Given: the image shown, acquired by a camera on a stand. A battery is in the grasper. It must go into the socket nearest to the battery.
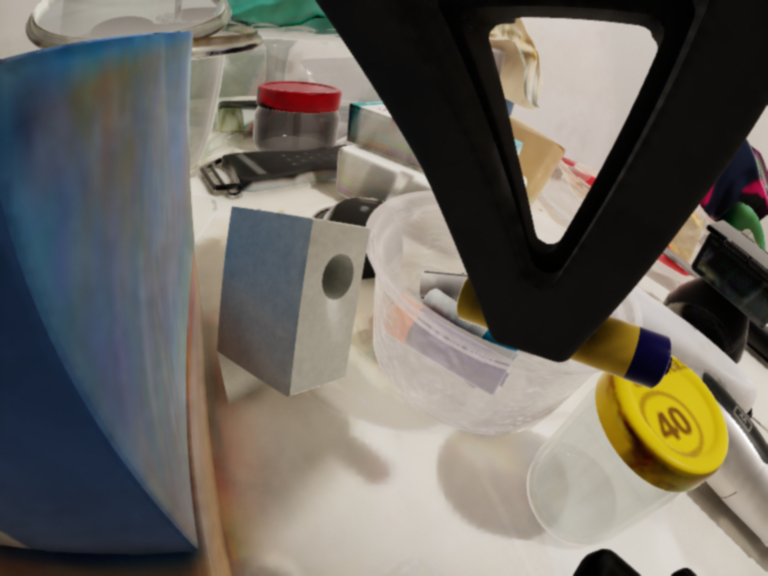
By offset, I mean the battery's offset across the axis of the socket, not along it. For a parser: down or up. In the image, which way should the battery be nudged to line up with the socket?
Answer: down
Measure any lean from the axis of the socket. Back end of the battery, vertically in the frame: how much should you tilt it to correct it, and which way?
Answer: 3.4°, up
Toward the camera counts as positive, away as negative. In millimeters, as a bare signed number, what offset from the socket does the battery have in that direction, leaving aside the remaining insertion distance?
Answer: -5.0
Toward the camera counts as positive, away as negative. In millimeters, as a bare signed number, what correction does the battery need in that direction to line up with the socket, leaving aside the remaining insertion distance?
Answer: 5.0
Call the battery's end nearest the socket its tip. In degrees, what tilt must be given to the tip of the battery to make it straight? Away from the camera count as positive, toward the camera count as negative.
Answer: +2.4°
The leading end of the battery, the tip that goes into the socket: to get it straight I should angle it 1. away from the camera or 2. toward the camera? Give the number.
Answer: 1
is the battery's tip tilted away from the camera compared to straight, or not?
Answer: no
